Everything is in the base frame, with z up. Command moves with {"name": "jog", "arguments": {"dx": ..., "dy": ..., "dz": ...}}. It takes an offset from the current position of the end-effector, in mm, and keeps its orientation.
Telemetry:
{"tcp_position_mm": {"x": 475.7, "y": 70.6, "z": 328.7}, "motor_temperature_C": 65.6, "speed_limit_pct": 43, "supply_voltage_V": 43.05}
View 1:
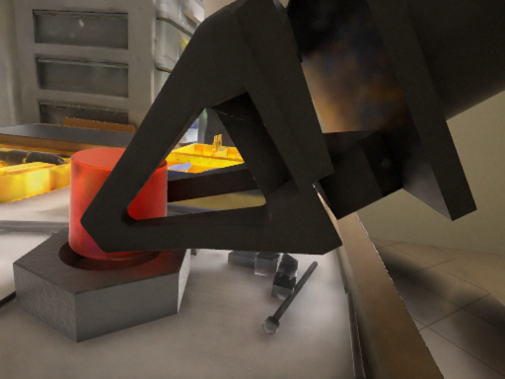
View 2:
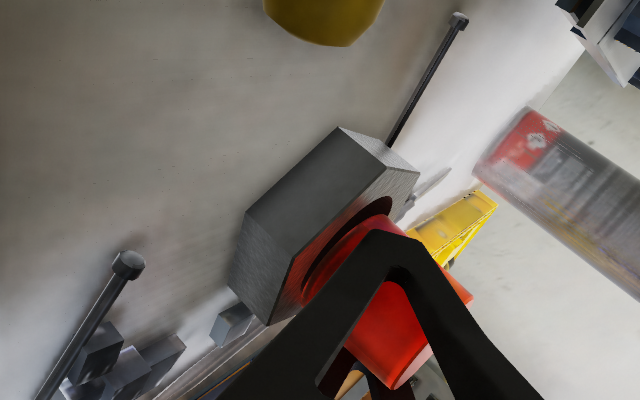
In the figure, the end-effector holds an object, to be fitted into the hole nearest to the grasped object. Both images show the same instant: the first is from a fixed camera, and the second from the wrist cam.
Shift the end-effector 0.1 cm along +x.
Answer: {"name": "jog", "arguments": {"dx": 1.0, "dy": 0.0, "dz": 0.0}}
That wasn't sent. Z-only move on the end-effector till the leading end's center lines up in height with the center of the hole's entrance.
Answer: {"name": "jog", "arguments": {"dx": 0.0, "dy": 0.0, "dz": -1.9}}
